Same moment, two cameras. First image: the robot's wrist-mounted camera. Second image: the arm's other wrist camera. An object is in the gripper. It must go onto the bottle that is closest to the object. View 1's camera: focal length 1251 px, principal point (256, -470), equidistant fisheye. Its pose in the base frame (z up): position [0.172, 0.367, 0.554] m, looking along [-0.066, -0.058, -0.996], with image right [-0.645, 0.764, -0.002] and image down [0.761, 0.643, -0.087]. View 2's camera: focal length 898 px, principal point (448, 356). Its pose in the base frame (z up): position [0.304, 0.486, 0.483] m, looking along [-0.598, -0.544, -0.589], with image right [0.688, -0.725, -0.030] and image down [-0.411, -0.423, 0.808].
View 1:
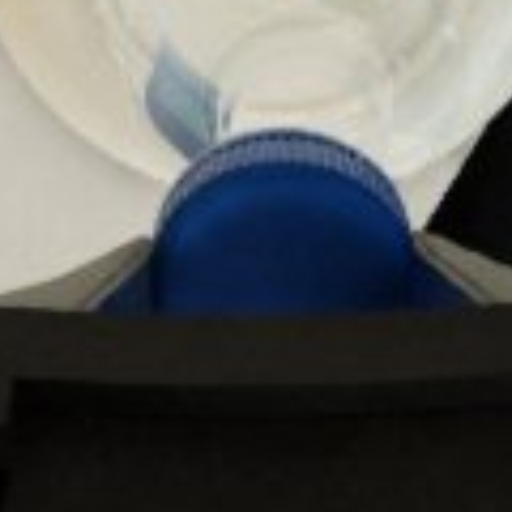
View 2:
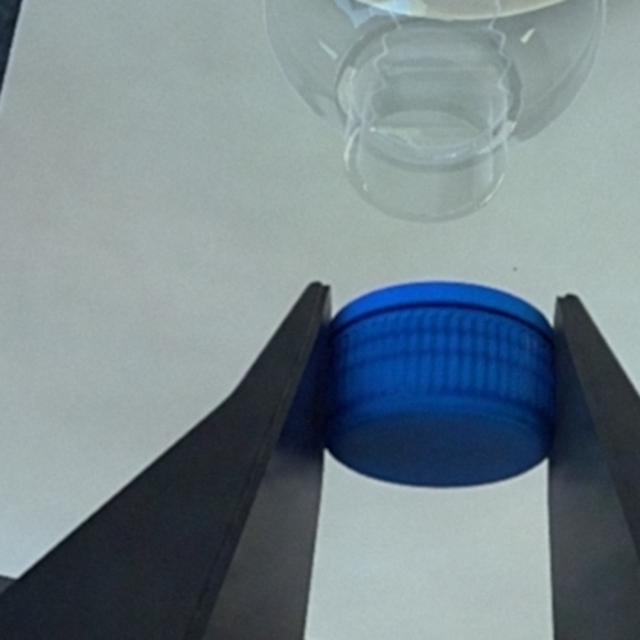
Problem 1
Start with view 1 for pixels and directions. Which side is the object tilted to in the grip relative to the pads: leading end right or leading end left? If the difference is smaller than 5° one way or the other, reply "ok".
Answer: ok
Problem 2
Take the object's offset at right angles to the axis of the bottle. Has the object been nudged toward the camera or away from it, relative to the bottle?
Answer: Toward it
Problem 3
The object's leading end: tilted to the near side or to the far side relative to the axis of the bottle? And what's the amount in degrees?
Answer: Far side, 8°
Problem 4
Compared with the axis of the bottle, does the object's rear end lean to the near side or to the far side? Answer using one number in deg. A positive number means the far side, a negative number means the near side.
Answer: -8
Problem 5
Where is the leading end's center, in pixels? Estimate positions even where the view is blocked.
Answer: (282, 244)
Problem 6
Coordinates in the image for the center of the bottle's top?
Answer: (304, 146)
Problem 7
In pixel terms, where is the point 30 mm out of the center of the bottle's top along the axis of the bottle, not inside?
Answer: (312, 233)
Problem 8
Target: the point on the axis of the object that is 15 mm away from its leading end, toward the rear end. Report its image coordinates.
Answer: (281, 285)
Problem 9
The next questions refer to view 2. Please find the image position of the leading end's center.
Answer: (440, 342)
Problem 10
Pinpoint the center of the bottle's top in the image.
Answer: (424, 166)
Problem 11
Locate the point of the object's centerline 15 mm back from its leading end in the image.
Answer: (439, 441)
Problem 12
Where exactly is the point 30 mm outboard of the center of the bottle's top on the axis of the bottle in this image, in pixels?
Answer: (414, 310)
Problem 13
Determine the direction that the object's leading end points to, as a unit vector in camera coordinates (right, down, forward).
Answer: [0.01, -0.88, 0.47]
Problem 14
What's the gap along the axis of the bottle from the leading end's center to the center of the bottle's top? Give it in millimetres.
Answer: 35 mm
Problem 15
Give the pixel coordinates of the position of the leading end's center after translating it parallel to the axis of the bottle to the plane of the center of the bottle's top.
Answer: (448, 171)
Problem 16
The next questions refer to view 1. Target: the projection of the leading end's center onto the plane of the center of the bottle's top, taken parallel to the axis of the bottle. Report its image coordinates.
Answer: (278, 141)
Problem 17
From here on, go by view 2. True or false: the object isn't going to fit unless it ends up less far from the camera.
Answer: True
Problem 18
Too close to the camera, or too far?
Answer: Too far.
